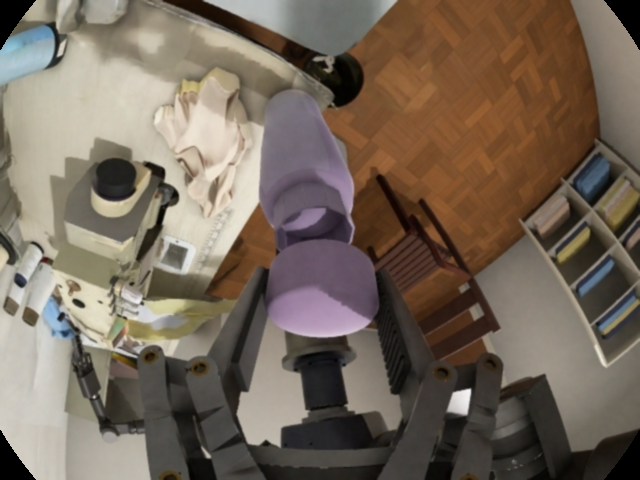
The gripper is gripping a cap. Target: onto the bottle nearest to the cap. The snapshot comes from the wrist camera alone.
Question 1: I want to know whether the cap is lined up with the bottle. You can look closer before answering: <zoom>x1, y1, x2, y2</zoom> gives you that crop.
<zoom>200, 160, 400, 360</zoom>
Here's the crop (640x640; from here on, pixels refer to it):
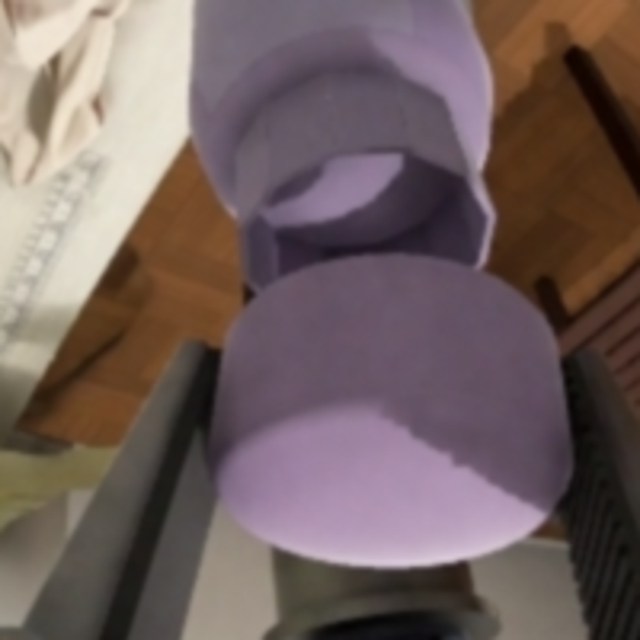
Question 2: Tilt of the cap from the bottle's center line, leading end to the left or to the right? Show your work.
Leading end at [390, 363]
20 mm back along its center line: [389, 468]
If it were straight, that would be at [410, 466]
The difference has a component of 20.4 px to the left
At about 6.49 px/mm, that's 20.4 / 6.49 = 3.1 mm
Its back end leans asin(3.1 / 20) = 9° that way, so its leading end points to the right
=> Right
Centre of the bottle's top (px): [367, 248]
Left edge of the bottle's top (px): [240, 272]
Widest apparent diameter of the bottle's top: 259 px
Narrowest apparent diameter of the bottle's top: 179 px
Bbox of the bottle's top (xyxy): [238, 147, 493, 329]
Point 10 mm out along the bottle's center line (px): [375, 287]
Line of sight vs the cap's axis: 55 degrees
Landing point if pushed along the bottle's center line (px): [368, 249]
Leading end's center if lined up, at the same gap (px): [389, 362]
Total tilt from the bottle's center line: 9 degrees
